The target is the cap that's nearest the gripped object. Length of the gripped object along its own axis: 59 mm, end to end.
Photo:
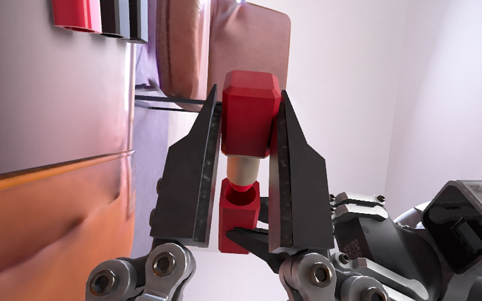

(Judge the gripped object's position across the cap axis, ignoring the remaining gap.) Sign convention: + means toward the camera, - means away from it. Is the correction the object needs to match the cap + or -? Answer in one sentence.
The correction is +.
